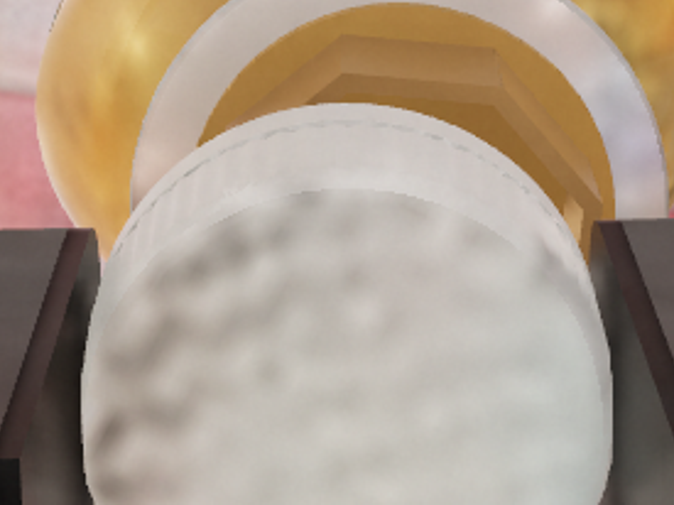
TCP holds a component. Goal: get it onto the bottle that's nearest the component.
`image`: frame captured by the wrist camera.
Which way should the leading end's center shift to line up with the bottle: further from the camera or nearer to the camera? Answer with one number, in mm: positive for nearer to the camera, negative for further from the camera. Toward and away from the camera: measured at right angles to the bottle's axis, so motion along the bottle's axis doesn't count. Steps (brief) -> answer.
Leading end at (345, 343), bottle at (402, 263)
Gap along the axis ≈ 7.2 mm
Pushed straight on, it lands at (345, 301)
Its miss has a component of 36.9 px further from the camera
Scale that way ≈ 12.82 px/mm
Offset = 36.9 / 12.82 = 2.9 mm
Answer: 2.9

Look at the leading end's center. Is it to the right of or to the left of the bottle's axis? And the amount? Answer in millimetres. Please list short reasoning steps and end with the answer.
Leading end at (345, 343), bottle at (402, 263)
Gap along the axis ≈ 7.2 mm
Pushed straight on, it lands at (345, 301)
Its miss has a component of 58.3 px to the left
Scale that way ≈ 13.6 px/mm
Offset = 58.3 / 13.6 = 4.3 mm
Answer: left, 4.3 mm
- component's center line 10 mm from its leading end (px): (346, 407)
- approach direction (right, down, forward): [0.00, -0.19, 0.98]
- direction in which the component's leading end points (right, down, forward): [0.00, -0.19, 0.98]
